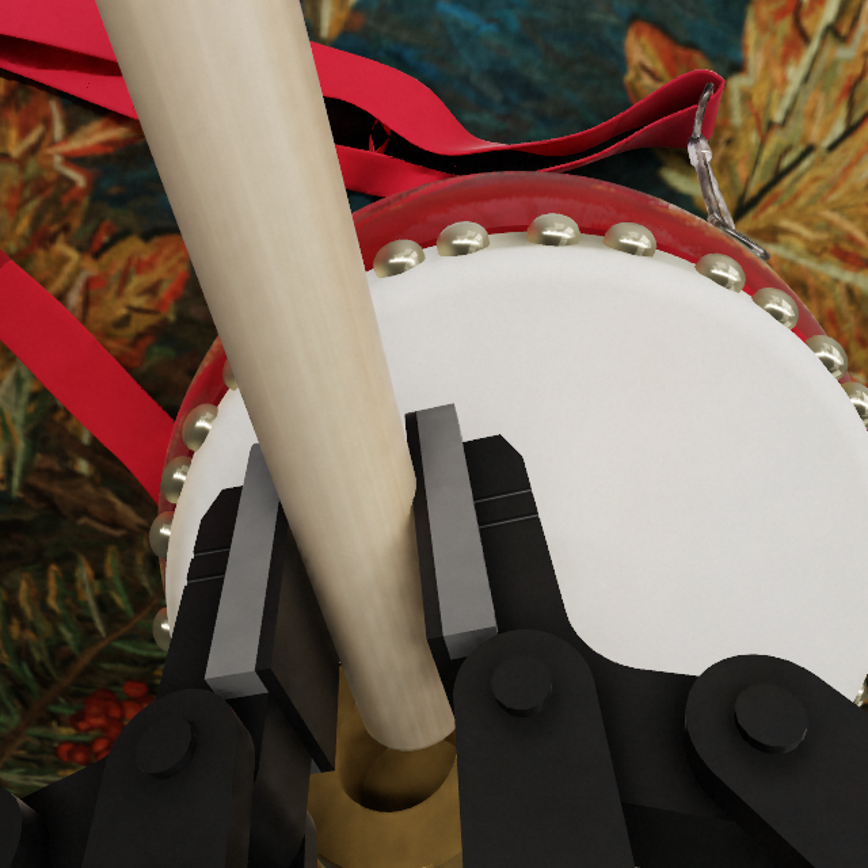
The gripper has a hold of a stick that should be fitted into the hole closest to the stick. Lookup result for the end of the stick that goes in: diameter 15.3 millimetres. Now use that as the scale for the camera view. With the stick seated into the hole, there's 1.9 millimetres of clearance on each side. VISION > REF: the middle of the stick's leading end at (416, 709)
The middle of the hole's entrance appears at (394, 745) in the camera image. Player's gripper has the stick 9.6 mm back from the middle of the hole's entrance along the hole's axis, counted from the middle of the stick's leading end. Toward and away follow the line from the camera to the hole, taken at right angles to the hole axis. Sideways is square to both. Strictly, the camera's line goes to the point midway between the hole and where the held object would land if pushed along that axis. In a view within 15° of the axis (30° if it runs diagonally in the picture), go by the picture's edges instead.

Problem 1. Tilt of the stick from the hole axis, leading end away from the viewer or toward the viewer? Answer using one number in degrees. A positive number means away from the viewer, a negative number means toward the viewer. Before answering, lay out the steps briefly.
If it were straight, the stick would be seen about 30° from end-on
It's seen about 42° from end-on
Its back end leans 42 - 30 = 12° away from the viewer, so its leading end points toward the viewer
=> -12

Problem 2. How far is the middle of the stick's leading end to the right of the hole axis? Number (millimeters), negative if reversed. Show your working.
Leading end at (416, 709), hole at (394, 745)
Gap along the axis ≈ 9.6 mm
Pushed straight in, it lands at (429, 740)
Its miss has a component of 33.4 px to the right
Scale that way ≈ 6.85 px/mm
Offset = 33.4 / 6.85 = 4.9 mm
=> 4.9

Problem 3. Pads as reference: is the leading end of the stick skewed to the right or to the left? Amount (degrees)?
0 deg

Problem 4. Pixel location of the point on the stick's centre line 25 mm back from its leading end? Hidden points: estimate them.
(374, 571)

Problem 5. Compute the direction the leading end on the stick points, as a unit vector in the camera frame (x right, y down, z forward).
[0.20, 0.86, 0.47]

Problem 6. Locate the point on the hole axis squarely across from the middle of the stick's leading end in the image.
(380, 714)
